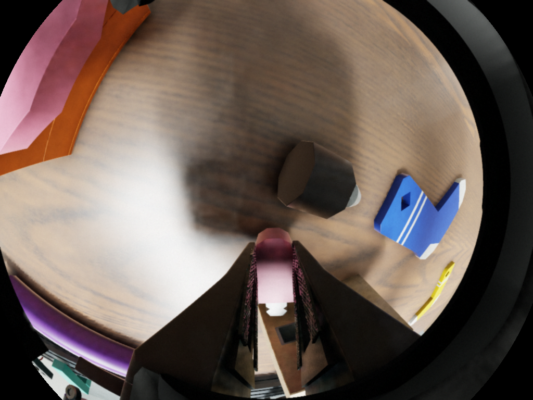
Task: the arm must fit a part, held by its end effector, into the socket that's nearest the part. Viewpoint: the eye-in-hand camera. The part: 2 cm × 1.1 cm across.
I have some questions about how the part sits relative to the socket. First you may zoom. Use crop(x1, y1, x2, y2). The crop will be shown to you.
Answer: crop(170, 170, 360, 360)
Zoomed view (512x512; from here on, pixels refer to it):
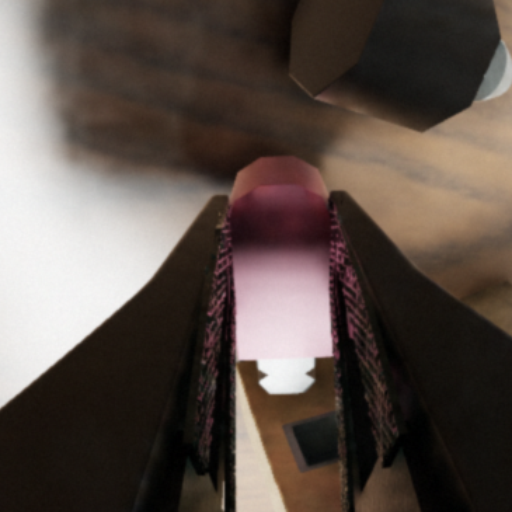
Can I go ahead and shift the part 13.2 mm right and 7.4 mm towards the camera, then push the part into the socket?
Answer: No. Swing the part's rear end 2 degrees towards the camera, pivoting on its leading end. Turn it 16 degrees counterclockwise, as seen from its rear end. Then make that move, and push it straight in.
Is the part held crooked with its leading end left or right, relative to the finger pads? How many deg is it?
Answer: Right, 1 degree
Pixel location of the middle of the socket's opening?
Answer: [341, 433]
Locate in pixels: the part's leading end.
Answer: [287, 386]
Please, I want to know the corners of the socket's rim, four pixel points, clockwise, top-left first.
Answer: [291, 426], [372, 402], [393, 438], [307, 466]
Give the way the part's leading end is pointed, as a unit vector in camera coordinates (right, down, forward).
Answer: [0.06, 0.95, 0.30]
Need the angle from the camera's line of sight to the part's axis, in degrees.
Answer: 39 degrees
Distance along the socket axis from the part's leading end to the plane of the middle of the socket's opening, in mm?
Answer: 10.1 mm
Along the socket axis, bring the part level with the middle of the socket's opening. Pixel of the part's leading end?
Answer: [288, 409]
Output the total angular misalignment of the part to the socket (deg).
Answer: 2 degrees
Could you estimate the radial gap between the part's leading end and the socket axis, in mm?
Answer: 15.1 mm
